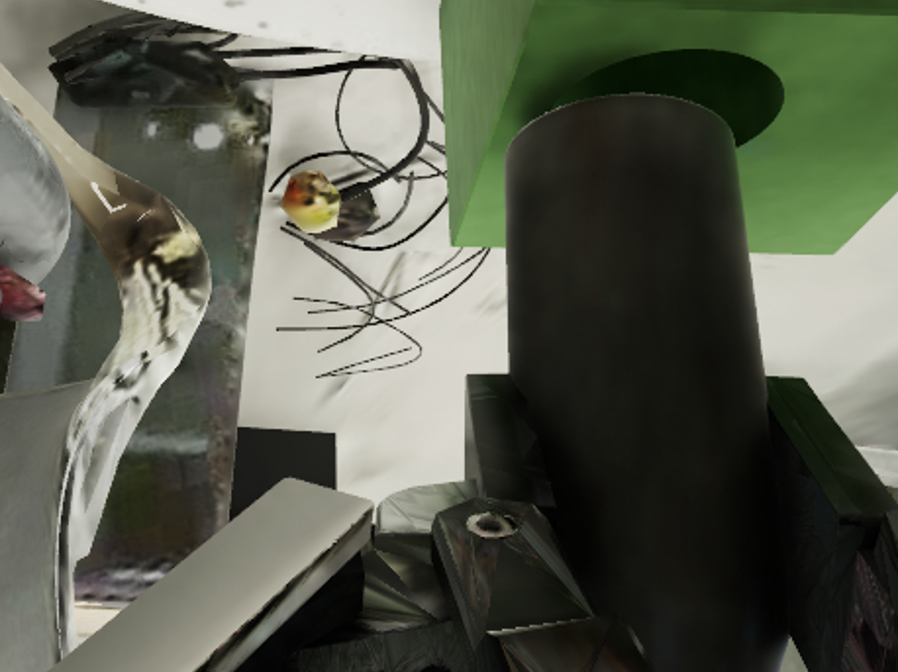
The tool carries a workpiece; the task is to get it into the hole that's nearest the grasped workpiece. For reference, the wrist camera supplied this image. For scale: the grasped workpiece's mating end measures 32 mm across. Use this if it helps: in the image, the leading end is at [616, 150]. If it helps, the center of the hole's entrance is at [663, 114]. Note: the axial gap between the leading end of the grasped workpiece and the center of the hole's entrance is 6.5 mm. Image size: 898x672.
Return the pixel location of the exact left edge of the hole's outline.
[548, 131]
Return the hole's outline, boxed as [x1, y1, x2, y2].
[548, 48, 784, 170]
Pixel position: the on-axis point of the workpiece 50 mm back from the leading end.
[642, 498]
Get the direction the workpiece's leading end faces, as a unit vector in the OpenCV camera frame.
[0.03, -0.91, 0.40]
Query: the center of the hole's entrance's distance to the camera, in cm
18.8 cm
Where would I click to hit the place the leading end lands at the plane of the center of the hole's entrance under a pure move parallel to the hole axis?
[612, 110]
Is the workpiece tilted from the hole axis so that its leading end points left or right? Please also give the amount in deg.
right, 2°
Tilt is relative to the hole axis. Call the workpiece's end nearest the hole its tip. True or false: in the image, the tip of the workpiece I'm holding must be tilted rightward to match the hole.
False
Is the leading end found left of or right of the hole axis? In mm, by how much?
left, 7.0 mm
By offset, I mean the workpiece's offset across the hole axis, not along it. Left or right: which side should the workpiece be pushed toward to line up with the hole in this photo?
right
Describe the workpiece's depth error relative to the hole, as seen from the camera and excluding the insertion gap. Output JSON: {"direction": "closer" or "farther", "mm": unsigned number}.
{"direction": "closer", "mm": 3.2}
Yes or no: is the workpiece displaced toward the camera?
Yes
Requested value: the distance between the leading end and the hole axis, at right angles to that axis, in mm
7.7 mm
